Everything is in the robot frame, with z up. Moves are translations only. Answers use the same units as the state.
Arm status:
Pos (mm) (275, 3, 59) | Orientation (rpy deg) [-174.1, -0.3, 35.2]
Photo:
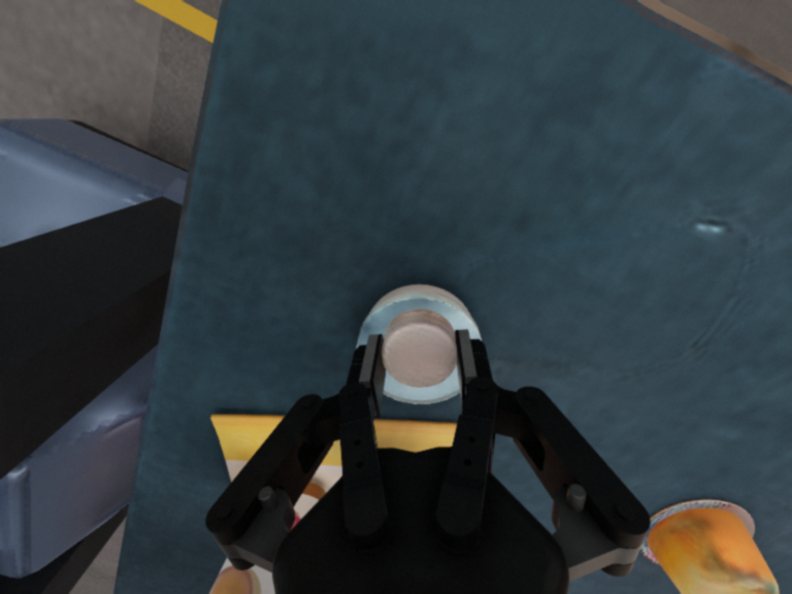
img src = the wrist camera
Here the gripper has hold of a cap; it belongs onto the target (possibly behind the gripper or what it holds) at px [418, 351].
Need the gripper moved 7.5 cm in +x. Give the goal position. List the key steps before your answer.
Now at (275, 3, 59)
Move by (75, 0, 0)
x: 275 + 75 = 350
y: 3 + 0 = 3
z: 59 + 0 = 59
So: (350, 3, 59)

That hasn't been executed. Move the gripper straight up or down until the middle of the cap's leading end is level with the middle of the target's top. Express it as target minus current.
(0, 0, -24)
